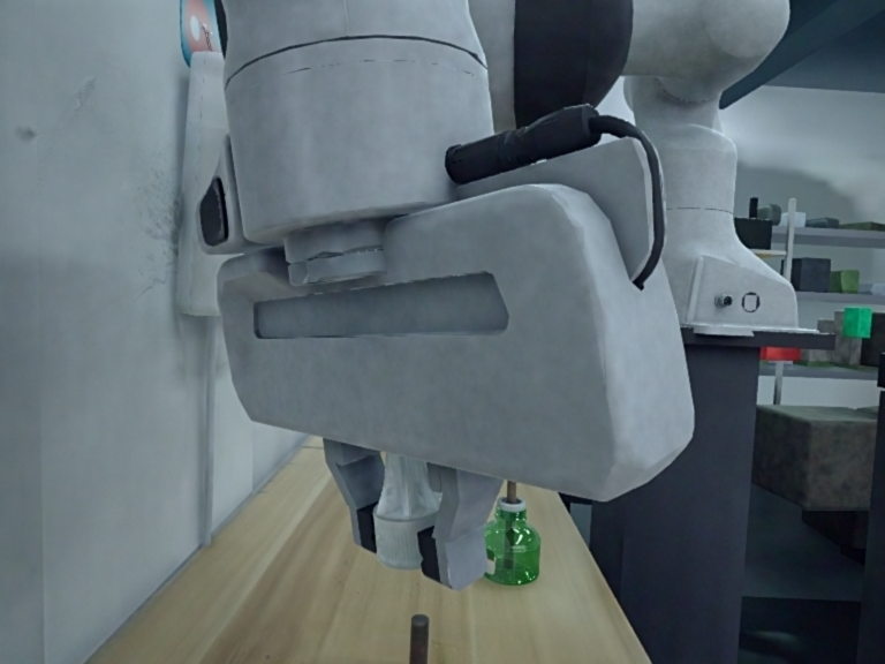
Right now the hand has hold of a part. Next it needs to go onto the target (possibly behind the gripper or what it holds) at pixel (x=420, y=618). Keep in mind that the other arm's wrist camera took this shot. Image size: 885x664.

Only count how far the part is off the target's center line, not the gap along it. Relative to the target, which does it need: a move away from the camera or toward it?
away
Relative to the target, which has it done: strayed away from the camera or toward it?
toward
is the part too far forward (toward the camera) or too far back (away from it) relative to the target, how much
too far forward, 3.9 mm
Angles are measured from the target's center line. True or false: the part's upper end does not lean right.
true
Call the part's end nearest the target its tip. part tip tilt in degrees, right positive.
9
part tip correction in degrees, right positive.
-9
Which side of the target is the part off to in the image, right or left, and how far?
Left, 2.6 mm
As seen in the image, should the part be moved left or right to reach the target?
Right
